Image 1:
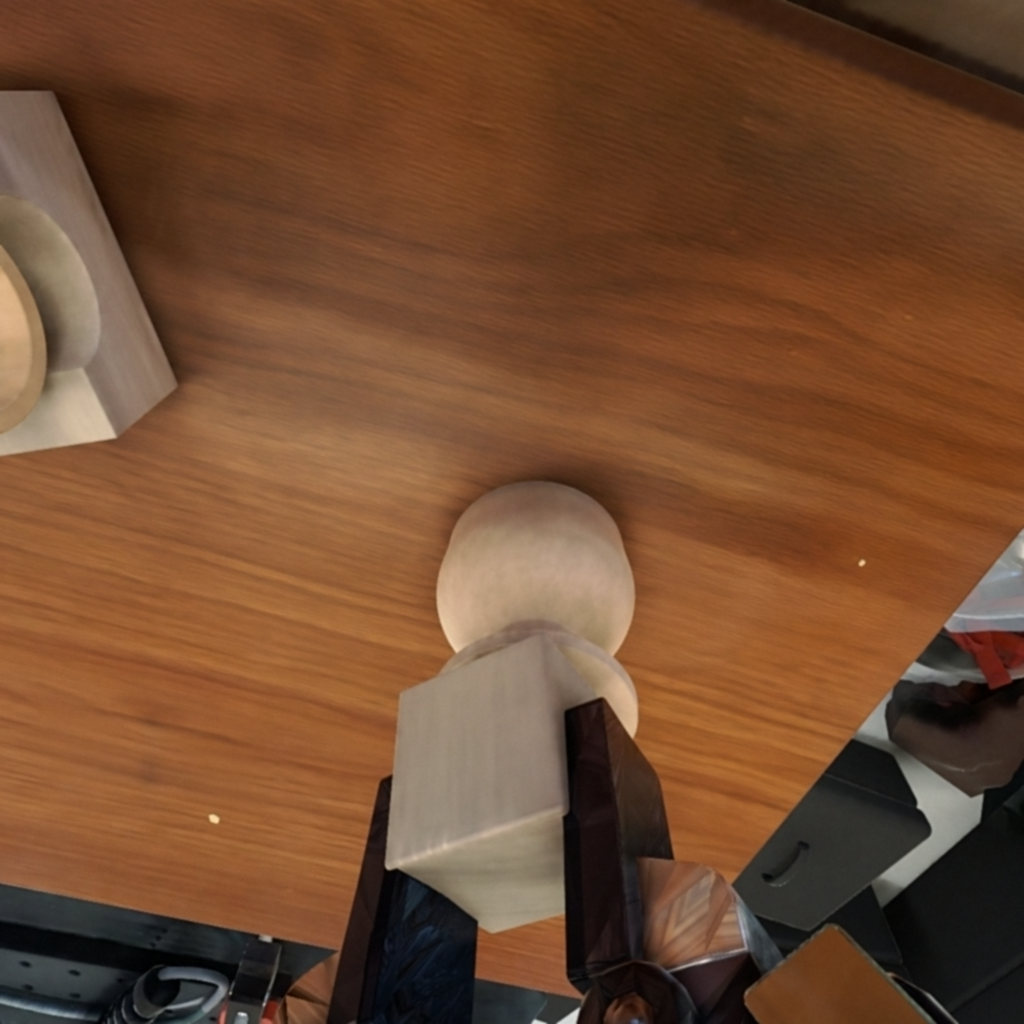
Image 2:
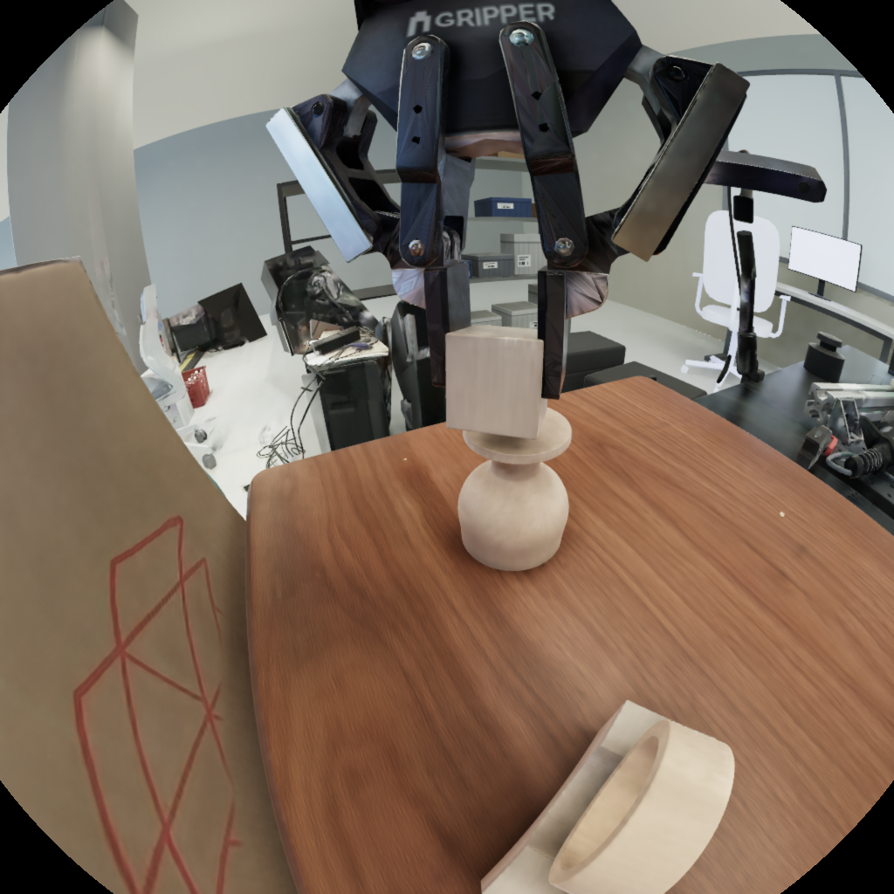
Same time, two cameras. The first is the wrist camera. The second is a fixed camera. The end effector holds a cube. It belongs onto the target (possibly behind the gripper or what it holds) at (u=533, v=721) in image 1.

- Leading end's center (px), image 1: (512, 705)
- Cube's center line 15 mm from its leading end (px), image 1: (515, 785)
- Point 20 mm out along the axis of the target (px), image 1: (531, 811)
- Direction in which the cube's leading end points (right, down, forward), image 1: [-0.04, -0.63, 0.78]
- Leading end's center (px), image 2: (500, 419)
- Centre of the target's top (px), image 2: (517, 424)
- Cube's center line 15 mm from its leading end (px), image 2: (502, 375)
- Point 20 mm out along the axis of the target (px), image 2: (519, 374)
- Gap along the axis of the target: 8.9 mm
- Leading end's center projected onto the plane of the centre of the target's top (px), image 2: (499, 442)
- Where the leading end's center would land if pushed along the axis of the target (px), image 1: (514, 669)
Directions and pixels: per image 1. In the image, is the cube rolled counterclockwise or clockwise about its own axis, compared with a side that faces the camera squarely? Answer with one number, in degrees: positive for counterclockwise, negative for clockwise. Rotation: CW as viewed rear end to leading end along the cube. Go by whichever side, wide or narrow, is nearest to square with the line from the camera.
29
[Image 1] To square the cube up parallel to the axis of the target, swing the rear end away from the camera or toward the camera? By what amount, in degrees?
Toward, 8°
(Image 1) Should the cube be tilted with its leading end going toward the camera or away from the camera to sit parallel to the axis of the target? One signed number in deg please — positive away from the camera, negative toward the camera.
8
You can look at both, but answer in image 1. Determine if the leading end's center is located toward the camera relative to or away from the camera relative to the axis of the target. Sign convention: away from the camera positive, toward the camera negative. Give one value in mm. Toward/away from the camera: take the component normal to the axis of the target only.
-13.7
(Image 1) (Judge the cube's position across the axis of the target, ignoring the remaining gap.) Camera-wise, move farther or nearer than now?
Farther
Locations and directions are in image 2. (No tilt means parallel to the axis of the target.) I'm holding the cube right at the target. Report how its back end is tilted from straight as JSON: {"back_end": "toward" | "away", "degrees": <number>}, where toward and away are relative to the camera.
{"back_end": "away", "degrees": 9}
